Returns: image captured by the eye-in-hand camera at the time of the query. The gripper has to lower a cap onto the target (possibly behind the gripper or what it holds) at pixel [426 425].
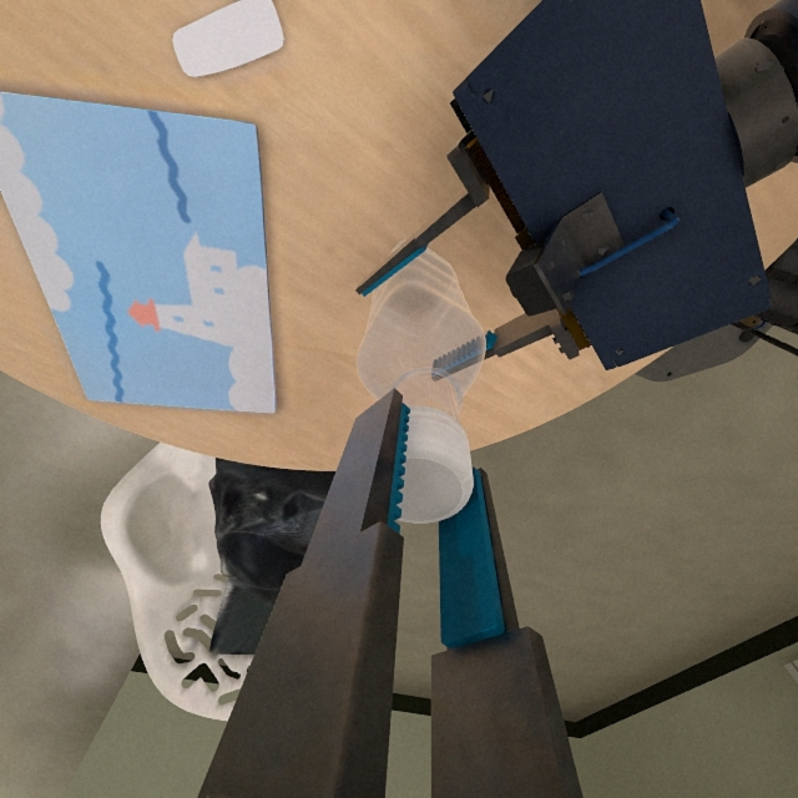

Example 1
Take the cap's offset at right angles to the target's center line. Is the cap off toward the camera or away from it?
toward
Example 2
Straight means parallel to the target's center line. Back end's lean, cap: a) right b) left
b
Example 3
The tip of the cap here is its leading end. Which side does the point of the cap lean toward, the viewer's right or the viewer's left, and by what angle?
The viewer's right, 4°
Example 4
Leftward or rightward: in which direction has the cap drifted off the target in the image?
Leftward
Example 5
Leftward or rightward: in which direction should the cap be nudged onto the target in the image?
Rightward
